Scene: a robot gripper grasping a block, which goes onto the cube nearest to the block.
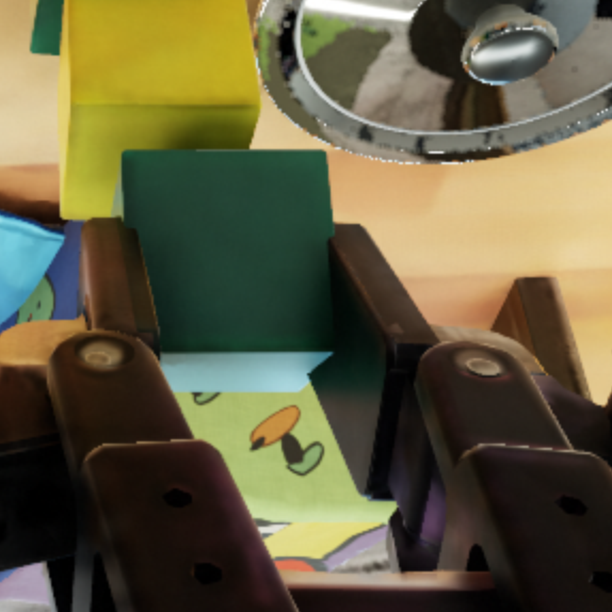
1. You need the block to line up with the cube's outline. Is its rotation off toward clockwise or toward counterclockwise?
It's off toward counterclockwise.
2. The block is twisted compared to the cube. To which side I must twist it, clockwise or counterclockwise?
Clockwise
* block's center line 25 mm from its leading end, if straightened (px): [227, 329]
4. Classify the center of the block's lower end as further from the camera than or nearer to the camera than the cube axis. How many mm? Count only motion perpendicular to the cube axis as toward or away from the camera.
nearer, 3.0 mm
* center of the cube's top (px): [156, 168]
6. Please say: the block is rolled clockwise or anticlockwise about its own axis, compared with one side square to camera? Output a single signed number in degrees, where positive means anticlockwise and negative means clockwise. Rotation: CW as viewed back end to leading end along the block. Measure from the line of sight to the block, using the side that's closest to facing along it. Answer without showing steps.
-9
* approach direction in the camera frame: [-0.01, -0.81, 0.58]
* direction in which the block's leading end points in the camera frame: [0.00, -0.94, 0.34]
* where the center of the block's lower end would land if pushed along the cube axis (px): [206, 151]
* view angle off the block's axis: 69°
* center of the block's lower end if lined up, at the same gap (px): [158, 200]
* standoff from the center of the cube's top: 6.3 mm
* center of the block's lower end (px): [210, 184]
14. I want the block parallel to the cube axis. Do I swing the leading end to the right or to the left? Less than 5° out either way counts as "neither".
neither
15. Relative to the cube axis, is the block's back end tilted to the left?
yes
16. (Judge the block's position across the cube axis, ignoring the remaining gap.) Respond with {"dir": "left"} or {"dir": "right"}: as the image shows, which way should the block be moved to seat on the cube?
{"dir": "left"}
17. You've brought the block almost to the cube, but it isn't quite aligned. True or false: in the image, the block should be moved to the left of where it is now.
True
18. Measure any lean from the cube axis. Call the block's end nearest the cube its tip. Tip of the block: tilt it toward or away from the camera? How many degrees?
Away, 15°
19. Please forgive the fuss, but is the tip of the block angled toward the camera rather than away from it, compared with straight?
Yes
